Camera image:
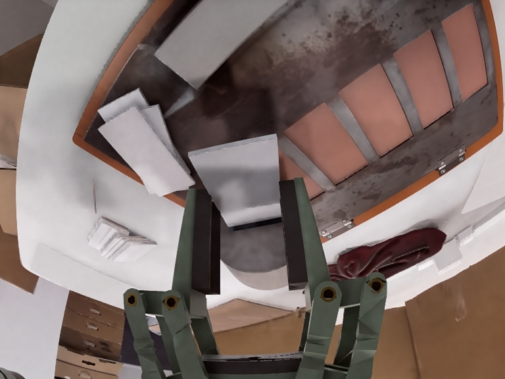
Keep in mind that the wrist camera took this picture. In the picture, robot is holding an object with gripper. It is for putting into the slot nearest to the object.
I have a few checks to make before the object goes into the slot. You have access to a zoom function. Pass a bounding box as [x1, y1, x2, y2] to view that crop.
[150, 110, 320, 280]
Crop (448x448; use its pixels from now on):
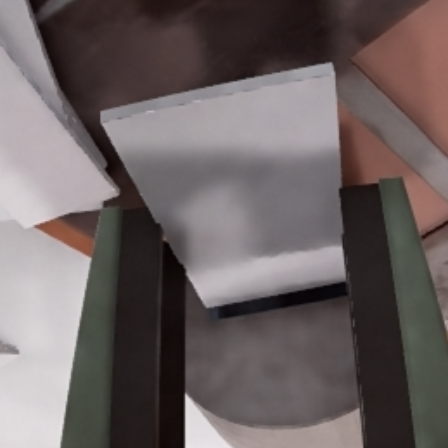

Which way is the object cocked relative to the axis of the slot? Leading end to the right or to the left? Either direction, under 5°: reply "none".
none

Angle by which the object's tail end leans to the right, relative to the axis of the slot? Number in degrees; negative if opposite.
2.3

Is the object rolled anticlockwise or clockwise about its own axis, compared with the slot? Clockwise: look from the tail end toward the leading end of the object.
Anticlockwise

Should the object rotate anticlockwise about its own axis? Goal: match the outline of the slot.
No

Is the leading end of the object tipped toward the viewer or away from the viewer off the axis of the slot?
Away

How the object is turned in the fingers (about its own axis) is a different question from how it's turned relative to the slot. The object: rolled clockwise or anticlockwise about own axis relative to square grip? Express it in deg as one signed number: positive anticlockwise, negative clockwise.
6.0

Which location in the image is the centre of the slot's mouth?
[289, 298]

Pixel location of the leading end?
[275, 290]

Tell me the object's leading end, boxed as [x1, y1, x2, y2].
[205, 272, 346, 308]

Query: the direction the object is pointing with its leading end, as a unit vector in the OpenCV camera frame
[0.12, 0.49, 0.86]

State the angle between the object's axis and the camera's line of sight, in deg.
23.5°

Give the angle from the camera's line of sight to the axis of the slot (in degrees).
35.5°

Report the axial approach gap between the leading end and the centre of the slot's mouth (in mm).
5.0 mm

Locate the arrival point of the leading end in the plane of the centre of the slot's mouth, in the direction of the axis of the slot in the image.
[280, 301]

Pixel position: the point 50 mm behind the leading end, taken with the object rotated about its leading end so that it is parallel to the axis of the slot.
[215, 142]

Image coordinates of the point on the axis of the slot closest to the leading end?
[285, 287]
